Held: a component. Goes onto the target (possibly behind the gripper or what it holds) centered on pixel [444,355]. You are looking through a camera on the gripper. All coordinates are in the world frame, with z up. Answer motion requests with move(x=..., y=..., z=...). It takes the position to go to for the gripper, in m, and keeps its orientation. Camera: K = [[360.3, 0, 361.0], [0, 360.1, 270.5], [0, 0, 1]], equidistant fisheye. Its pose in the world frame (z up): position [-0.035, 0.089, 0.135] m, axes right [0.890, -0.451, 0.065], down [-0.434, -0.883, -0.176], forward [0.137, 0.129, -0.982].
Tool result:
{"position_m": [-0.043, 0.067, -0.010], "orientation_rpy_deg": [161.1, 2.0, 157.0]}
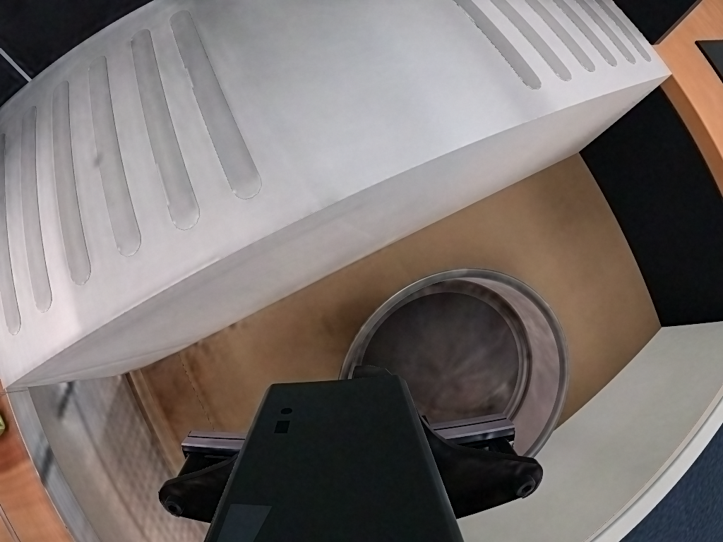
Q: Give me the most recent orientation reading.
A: [161.1, 2.0, 157.0]
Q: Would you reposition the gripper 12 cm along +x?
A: move(x=0.077, y=0.067, z=-0.010)
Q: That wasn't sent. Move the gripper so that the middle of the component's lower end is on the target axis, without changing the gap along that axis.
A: move(x=-0.031, y=0.069, z=-0.010)
